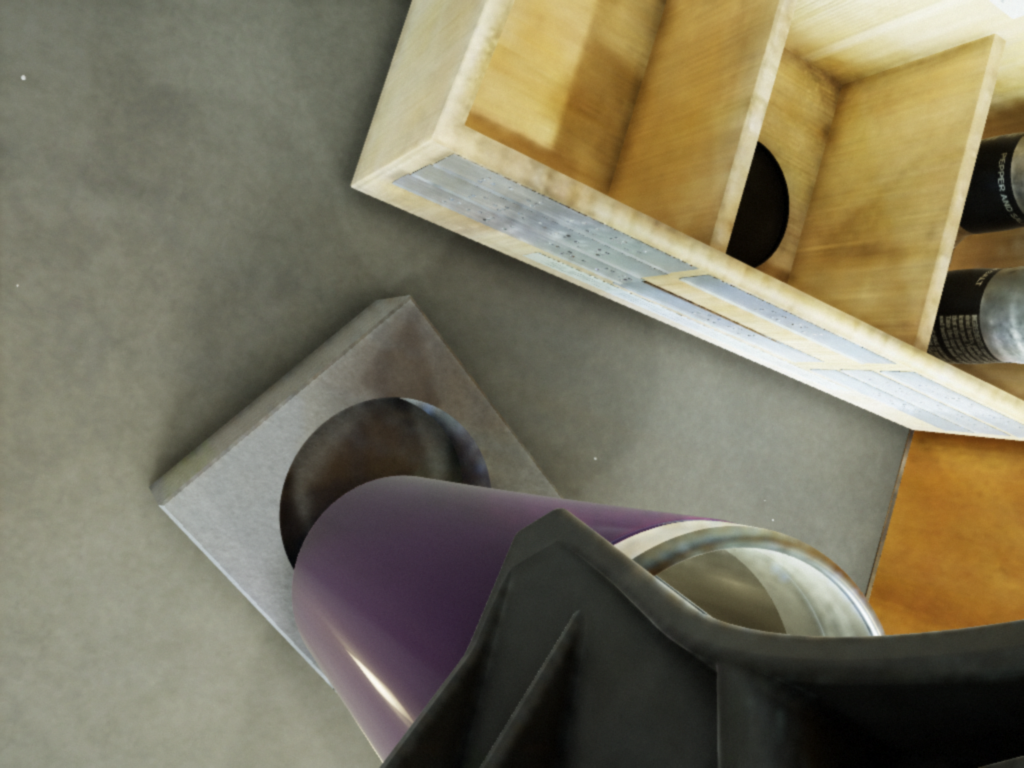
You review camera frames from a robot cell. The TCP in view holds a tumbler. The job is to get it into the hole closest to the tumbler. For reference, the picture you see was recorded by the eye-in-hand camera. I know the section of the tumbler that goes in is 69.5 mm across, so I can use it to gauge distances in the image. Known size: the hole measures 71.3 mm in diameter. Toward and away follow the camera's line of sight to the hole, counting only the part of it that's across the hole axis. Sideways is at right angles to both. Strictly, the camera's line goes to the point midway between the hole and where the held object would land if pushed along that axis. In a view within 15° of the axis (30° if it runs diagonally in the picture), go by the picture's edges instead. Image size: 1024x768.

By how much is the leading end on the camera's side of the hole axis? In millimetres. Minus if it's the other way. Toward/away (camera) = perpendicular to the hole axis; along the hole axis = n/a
-12.5
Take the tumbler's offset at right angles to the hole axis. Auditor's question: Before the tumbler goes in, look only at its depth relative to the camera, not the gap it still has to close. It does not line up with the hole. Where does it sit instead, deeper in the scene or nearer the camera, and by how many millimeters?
Deeper in the scene, 12.5 mm
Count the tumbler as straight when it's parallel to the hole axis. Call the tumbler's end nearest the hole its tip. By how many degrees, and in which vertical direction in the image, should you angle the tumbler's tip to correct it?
2° up
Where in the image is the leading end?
x=396, y=580
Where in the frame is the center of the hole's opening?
x=391, y=507
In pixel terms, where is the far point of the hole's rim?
x=474, y=560
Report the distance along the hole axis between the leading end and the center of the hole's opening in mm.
5.7 mm
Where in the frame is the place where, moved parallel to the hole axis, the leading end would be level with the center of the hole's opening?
x=390, y=576
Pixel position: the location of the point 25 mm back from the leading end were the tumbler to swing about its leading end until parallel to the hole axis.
x=423, y=600
